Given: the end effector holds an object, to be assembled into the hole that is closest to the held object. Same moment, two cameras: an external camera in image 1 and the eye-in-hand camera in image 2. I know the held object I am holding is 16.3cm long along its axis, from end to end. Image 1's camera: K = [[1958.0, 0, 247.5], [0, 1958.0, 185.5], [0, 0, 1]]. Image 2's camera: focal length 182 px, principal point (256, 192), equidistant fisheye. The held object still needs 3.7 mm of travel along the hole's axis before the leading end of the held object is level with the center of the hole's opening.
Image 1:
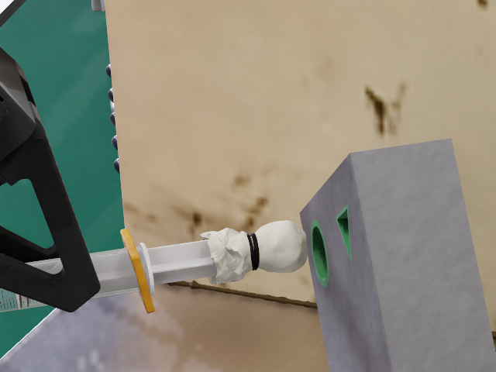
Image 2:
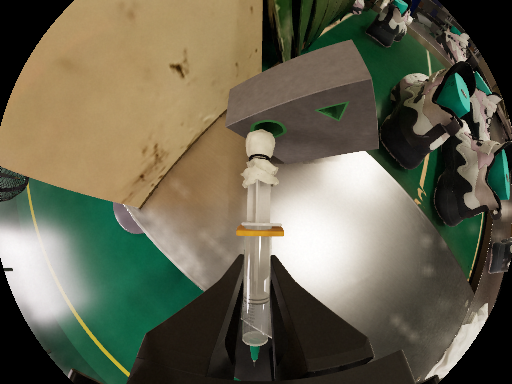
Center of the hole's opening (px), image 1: (319, 254)
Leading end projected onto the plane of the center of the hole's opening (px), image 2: (260, 128)
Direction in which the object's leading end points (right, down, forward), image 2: [0.02, -0.98, 0.20]
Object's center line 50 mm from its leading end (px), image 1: (171, 264)
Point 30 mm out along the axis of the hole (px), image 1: (239, 266)
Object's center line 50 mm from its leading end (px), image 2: (259, 208)
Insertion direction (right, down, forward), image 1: [0.97, -0.14, 0.18]
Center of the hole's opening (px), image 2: (268, 129)
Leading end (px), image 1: (305, 244)
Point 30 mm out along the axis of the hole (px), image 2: (268, 171)
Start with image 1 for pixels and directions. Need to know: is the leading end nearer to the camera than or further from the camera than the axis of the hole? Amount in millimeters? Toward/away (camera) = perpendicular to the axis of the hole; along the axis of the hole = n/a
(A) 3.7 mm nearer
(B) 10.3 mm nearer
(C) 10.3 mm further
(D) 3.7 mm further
D
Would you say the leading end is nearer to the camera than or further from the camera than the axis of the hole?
Further
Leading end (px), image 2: (260, 132)
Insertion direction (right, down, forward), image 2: [0.02, -0.98, 0.20]
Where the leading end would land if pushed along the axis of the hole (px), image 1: (315, 242)
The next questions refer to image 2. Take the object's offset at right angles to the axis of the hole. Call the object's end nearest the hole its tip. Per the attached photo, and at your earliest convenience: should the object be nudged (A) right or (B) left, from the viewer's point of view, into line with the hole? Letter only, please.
A
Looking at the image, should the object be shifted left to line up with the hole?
No
